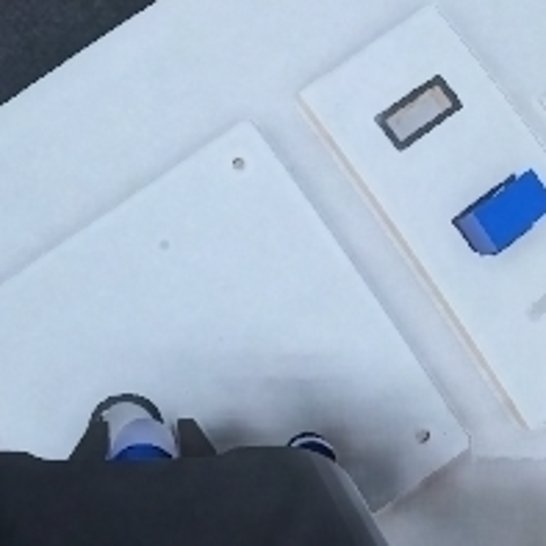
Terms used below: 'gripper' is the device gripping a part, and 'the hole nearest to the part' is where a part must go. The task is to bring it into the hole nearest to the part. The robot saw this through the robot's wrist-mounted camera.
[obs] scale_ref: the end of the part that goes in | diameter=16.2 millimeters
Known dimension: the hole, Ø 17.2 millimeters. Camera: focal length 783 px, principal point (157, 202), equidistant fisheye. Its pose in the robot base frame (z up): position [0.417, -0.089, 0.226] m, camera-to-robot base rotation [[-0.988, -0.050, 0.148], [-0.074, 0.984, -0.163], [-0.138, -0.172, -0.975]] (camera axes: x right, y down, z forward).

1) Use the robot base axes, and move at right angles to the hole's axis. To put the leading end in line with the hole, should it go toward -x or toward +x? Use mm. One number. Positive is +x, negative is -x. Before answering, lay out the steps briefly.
Move to the right ≈ -5.8 mm, along [-1.00, -0.07, 0.00]
Move toward the bottom of the picture ≈ -3.1 mm, along [-0.07, 1.00, 0.00]
x: -5.8 × -1.0 + -3.1 × -0.07 = 6.0 mm
Final answer: +6.0
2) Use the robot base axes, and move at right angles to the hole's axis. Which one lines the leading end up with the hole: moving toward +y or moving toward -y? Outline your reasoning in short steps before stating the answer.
Move to the right ≈ -5.8 mm, along [-1.00, -0.07, 0.00]
Move toward the bottom of the picture ≈ -3.1 mm, along [-0.07, 1.00, 0.00]
y: -5.8 × -0.07 + -3.1 × 1.0 = -2.7 mm
Final answer: -y
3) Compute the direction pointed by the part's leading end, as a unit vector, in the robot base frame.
[0.14, 0.01, -0.99]
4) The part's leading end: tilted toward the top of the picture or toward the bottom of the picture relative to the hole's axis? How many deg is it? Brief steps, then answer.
Leading end at (144, 447)
10 mm back along its center line: (144, 453)
If it were straight, that would be at (138, 452)
The difference has a component of 0.2 px toward the bottom of the picture
At about 3.85 px/mm, that's 0.2 / 3.85 = 0.1 mm
Its back end leans asin(0.1 / 10) = 1° that way, so its leading end points toward the top of the picture
Final answer: 1 degree up
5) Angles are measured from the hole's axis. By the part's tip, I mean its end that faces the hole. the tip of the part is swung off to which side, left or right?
left
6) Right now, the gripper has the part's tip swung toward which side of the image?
Left
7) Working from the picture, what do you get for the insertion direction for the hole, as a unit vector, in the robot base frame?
[0.00, 0.00, -1.00]
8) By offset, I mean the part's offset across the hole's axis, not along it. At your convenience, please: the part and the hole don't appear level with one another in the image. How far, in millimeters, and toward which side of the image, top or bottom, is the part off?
Toward the bottom, 3.1 mm
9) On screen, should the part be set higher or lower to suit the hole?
higher
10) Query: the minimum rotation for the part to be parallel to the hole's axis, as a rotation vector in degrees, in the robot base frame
[0, 8, 0]
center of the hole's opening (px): (126, 433)
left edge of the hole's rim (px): (95, 432)
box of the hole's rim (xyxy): [95, 402, 157, 464]
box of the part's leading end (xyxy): [114, 417, 175, 476]
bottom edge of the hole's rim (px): (126, 464)
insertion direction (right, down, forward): [0.14, 0.17, 0.98]
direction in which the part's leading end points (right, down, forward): [-0.01, 0.17, 0.99]
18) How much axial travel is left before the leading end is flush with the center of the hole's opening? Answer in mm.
Unclear when looking along the axis: roughly 0 to 11 mm. A look from the side would help.
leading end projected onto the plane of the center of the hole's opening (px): (147, 445)
